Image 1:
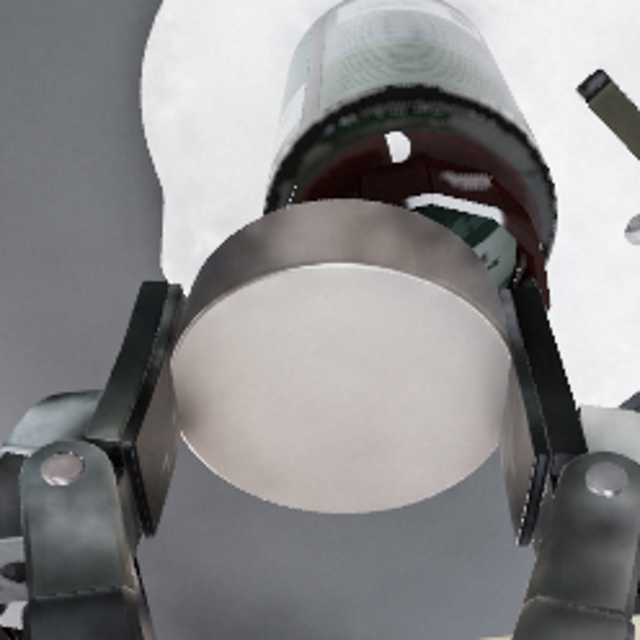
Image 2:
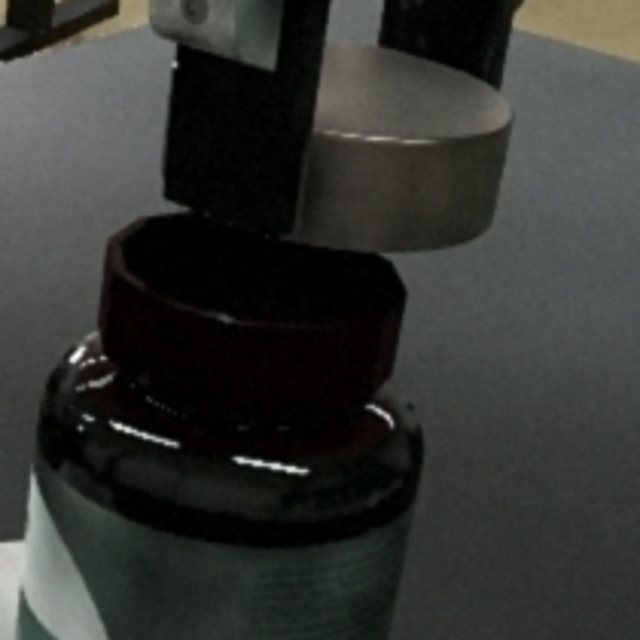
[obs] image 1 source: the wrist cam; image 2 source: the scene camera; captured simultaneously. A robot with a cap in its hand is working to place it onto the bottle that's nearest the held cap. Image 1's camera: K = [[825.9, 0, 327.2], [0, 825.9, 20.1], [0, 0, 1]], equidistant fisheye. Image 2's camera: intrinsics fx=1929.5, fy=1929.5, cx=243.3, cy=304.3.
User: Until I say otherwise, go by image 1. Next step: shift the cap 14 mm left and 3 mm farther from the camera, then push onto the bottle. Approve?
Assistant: Not yet. That move goes the wrong way. Move the cap 14 mm right and 3 mm farther from the camera. Then guide it straight on.
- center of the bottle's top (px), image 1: [422, 308]
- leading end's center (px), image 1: [344, 335]
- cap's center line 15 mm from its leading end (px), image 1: [343, 393]
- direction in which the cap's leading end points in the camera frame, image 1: [0.03, -0.29, 0.96]
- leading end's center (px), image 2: [327, 189]
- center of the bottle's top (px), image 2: [257, 265]
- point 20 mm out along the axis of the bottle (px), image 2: [275, 146]
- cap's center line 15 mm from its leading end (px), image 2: [341, 101]
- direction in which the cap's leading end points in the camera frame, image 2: [-0.13, 0.91, 0.38]
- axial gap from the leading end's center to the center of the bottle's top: 10 mm
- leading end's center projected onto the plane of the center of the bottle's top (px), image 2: [317, 249]
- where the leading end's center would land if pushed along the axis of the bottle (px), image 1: [344, 299]
